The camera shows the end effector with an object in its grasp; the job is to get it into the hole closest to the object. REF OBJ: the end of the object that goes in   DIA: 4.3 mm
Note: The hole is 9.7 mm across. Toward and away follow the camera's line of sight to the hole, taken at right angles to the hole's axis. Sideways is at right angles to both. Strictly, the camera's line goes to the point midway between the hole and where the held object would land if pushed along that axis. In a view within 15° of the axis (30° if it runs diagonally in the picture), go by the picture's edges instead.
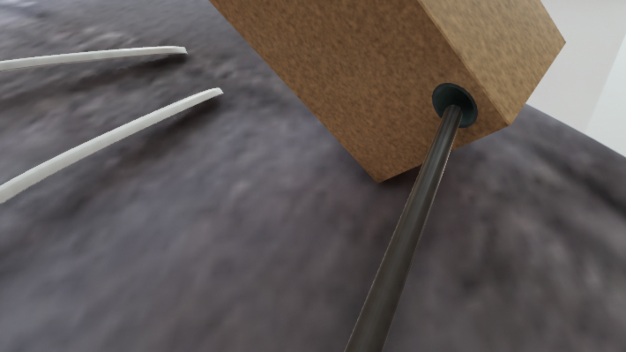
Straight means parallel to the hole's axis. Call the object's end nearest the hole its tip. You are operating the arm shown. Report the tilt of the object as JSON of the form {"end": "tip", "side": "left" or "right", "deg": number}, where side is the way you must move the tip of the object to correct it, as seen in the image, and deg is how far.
{"end": "tip", "side": "right", "deg": 12.5}
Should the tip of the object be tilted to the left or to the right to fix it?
The tip should be tilted to the right.
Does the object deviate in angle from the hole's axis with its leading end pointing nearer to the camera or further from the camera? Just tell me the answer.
further
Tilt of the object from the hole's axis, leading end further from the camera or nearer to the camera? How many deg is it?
8.5 degrees further
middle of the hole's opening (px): [454, 106]
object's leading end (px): [454, 110]
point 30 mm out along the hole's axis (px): [373, 197]
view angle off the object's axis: 37.8 degrees
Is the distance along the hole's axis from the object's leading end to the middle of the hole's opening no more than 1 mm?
yes
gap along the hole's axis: 1 mm
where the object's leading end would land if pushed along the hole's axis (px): [456, 108]
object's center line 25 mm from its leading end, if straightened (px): [390, 183]
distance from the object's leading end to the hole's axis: 1 mm
